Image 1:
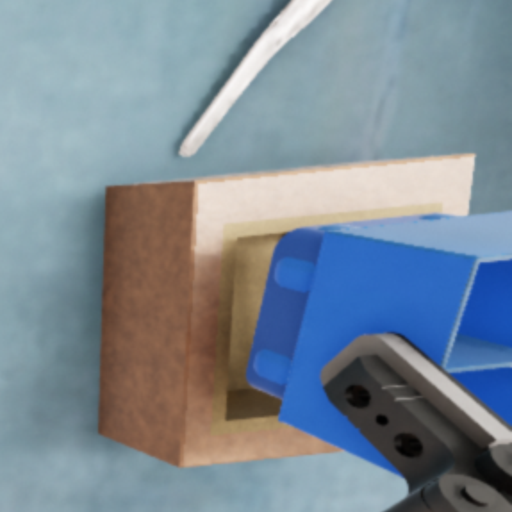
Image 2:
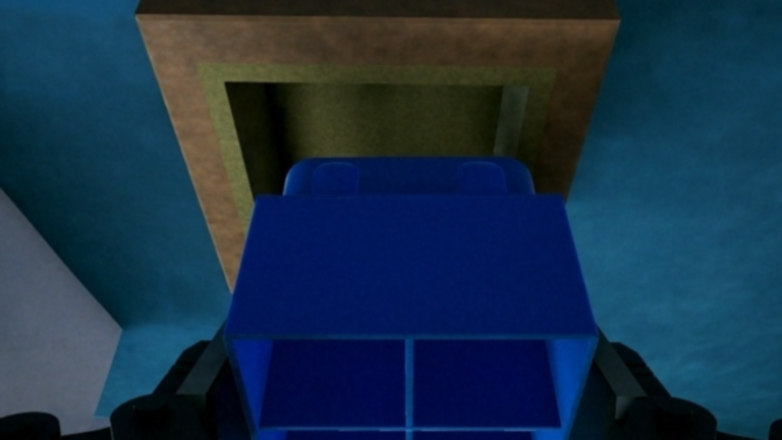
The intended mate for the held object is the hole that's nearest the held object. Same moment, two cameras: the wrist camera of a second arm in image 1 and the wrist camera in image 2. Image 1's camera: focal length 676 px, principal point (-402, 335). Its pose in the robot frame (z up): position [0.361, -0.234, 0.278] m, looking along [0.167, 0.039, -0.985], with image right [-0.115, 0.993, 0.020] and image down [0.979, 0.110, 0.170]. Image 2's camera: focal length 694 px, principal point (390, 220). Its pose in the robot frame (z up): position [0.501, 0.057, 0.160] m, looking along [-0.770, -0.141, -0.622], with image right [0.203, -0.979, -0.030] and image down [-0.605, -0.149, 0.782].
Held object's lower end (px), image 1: (344, 304)
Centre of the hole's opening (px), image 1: (323, 322)
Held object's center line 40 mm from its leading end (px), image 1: (493, 344)
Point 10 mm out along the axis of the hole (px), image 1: (354, 326)
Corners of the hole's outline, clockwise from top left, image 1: (237, 237), (427, 218), (406, 402), (225, 421)
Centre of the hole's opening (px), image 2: (378, 185)
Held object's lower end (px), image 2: (408, 246)
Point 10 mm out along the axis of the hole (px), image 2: (377, 215)
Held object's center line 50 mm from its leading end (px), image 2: (409, 418)
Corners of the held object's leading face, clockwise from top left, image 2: (282, 156), (535, 155), (510, 319), (306, 319)
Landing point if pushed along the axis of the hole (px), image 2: (408, 207)
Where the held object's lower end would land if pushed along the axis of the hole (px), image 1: (304, 299)
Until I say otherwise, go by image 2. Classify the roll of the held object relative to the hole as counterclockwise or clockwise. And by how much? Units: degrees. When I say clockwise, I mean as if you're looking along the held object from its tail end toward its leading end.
Counterclockwise, 1°
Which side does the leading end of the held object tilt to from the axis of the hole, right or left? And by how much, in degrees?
Left, 1°
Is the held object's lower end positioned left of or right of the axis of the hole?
Right
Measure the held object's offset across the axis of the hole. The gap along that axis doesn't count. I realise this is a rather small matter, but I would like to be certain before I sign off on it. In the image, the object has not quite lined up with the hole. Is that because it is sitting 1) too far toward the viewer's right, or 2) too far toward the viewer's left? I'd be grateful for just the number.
1
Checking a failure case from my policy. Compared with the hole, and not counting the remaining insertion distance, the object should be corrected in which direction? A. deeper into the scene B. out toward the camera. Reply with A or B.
B
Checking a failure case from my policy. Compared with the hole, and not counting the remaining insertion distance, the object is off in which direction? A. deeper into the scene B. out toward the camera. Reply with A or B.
A
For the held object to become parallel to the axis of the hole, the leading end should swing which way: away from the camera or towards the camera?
Towards
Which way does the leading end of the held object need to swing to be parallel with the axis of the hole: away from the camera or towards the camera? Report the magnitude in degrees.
Towards, 9°
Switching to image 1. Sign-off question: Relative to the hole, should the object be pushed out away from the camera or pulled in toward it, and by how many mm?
Out away from the camera, 9.7 mm
